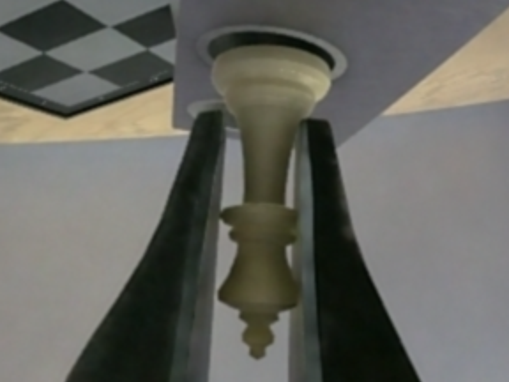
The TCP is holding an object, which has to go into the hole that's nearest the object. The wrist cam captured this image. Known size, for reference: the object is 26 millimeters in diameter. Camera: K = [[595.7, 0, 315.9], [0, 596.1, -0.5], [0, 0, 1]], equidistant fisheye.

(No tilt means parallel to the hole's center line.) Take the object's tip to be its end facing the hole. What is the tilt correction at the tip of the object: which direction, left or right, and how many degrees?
Right, 4°
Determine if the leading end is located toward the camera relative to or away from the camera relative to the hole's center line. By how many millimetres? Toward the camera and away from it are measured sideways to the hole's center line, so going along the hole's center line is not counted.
toward, 0.4 mm
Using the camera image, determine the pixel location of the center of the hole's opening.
(271, 58)
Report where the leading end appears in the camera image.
(271, 69)
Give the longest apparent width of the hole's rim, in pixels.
129 px
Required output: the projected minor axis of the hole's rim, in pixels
48 px
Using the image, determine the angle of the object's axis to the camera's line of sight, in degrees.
67°
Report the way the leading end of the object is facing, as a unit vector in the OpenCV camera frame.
[0.02, -0.87, 0.49]
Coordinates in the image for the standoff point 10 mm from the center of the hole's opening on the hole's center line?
(265, 101)
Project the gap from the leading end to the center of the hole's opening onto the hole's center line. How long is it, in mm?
2.6 mm
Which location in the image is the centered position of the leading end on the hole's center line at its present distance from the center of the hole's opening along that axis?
(269, 69)
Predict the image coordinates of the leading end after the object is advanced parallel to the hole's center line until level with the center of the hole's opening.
(272, 58)
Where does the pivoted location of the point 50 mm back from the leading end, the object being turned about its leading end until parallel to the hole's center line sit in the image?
(242, 300)
